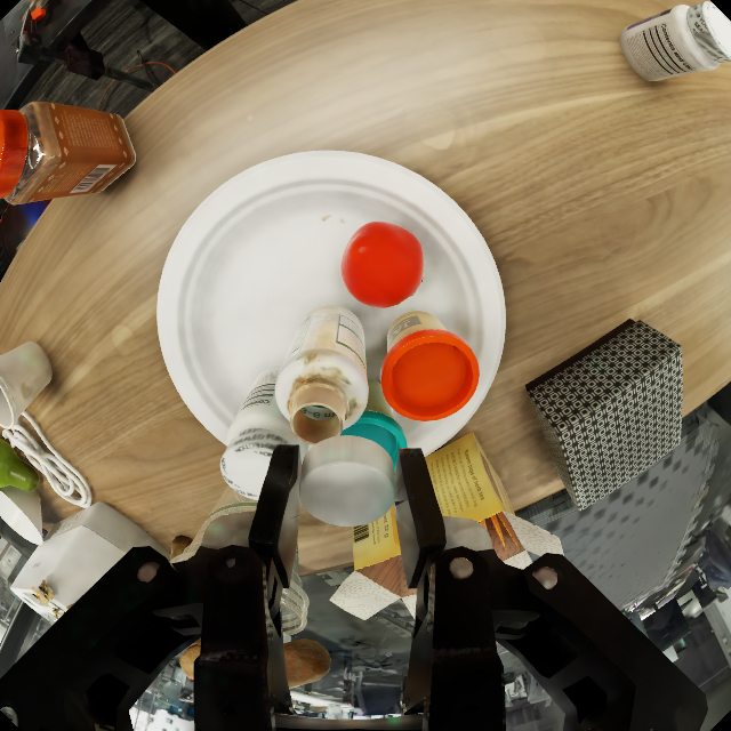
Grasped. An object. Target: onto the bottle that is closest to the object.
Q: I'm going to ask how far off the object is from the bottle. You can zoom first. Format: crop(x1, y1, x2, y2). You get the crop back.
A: crop(220, 300, 460, 540)
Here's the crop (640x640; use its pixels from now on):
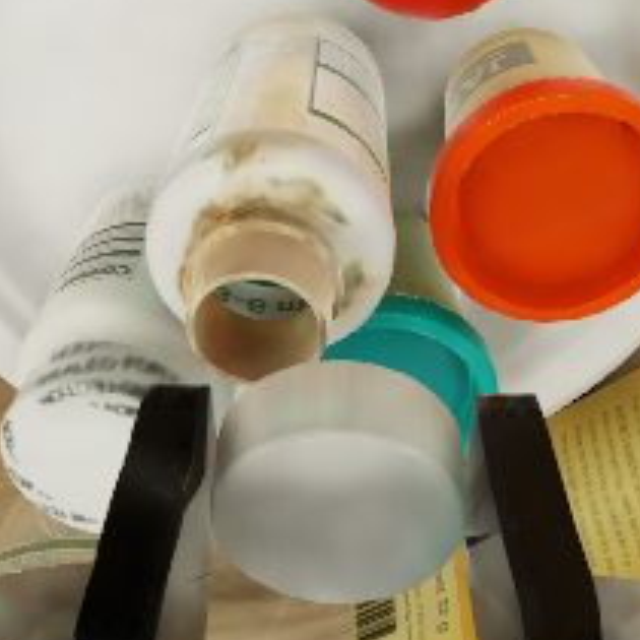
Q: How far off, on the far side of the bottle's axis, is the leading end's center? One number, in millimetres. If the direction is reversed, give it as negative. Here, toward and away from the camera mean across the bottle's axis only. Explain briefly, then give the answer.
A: Leading end at (340, 454), bottle at (255, 333)
Gap along the axis ≈ 35.0 mm
Pushed straight on, it lands at (346, 280)
Its miss has a component of 62.5 px toward the camera
Scale that way ≈ 5.6 px/mm
Offset = 62.5 / 5.6 = 11.2 mm
Answer: -11.2
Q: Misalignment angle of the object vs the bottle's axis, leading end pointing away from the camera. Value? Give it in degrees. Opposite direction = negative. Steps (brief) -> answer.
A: Leading end at (340, 454)
10 mm back along its center line: (337, 519)
If it were straight, that would be at (337, 521)
The difference has a component of 1.6 px toward the camera
At about 6.33 px/mm, that's 1.6 / 6.33 = 0.3 mm
Its tail end leans asin(0.3 / 10) = 2° that way, so its leading end points away from the camera
Answer: 2
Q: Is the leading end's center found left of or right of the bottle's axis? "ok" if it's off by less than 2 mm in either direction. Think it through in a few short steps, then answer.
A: Leading end at (340, 454), bottle at (255, 333)
Gap along the axis ≈ 35.0 mm
Pushed straight on, it lands at (346, 280)
Its miss has a component of 84.6 px right
Scale that way ≈ 6.91 px/mm
Offset = 84.6 / 6.91 = 12.2 mm
Answer: Right
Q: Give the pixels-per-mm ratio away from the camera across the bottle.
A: 5.3
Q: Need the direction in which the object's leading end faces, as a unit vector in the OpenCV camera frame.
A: [-0.02, -0.43, 0.90]
